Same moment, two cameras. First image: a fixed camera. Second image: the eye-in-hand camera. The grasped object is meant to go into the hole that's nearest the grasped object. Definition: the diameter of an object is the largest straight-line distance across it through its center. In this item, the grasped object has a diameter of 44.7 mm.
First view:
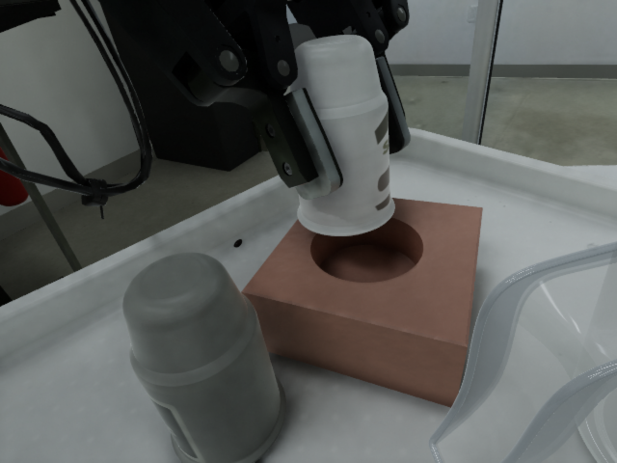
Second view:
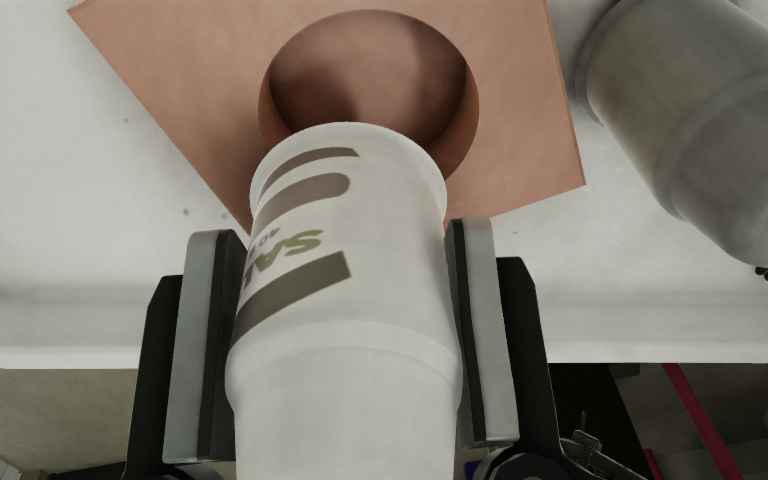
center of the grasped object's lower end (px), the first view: (345, 211)
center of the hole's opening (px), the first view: (365, 244)
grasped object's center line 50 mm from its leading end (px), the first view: (335, 102)
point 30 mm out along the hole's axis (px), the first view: (363, 184)
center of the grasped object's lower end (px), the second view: (349, 202)
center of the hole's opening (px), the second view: (369, 122)
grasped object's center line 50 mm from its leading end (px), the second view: (347, 395)
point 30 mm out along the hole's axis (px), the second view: (372, 204)
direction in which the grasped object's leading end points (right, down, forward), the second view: [-0.04, -0.69, 0.72]
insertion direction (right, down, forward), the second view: [-0.04, -0.67, 0.74]
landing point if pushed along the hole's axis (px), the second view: (349, 180)
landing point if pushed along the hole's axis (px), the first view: (346, 226)
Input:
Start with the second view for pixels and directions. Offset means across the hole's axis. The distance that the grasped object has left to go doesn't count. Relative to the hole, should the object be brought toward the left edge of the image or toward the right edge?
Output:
It should be brought toward the right edge.
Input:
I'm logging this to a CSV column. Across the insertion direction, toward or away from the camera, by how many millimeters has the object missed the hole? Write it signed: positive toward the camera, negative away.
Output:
-16
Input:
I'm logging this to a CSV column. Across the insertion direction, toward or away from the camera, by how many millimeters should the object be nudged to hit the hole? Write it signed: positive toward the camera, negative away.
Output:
16
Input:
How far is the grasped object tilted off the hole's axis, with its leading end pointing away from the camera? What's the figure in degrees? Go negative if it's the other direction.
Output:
-1.7
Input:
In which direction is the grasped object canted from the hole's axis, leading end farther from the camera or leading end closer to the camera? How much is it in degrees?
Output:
closer, 1.7 degrees
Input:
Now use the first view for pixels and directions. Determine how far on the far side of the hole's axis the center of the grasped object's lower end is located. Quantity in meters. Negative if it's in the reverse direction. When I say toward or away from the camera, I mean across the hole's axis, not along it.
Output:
0.014
